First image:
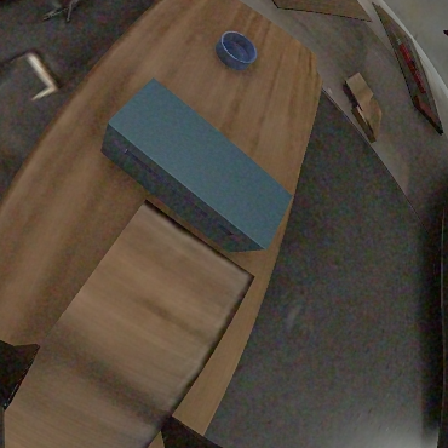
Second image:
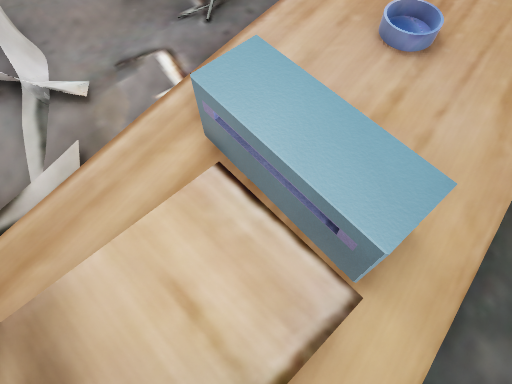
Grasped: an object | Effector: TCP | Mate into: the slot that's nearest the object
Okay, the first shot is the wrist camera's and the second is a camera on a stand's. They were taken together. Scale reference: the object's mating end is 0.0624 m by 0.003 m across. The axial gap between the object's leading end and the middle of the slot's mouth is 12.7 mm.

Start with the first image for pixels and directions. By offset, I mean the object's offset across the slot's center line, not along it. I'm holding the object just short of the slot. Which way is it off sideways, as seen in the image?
Right.

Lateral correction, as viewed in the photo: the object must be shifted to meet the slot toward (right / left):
Left

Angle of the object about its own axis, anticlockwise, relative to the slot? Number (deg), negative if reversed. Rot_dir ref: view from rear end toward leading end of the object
3

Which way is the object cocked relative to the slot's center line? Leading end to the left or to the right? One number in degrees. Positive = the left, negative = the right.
1

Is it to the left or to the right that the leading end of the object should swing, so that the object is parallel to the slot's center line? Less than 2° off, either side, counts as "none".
none

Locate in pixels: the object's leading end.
(202, 241)

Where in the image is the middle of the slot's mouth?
(180, 194)

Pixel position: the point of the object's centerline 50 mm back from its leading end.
(140, 337)

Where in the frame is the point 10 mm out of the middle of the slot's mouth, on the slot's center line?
(168, 211)

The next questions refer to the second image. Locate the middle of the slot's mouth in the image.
(269, 168)

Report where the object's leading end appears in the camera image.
(282, 223)

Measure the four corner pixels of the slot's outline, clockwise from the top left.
(213, 111), (339, 229), (336, 234), (214, 119)

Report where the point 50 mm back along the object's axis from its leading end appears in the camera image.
(147, 342)

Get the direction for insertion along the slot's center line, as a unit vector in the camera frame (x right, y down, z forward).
[0.75, -0.59, 0.30]

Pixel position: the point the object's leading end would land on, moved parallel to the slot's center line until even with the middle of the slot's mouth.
(311, 198)

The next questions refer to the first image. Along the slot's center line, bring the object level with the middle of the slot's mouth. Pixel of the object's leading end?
(216, 218)

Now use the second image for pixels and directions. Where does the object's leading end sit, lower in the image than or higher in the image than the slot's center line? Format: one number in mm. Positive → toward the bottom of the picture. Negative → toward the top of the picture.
17

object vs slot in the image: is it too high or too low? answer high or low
low

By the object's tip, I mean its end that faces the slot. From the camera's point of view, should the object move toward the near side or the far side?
Toward the far side.

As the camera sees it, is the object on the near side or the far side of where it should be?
the near side

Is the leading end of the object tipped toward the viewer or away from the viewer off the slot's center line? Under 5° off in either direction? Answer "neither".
neither
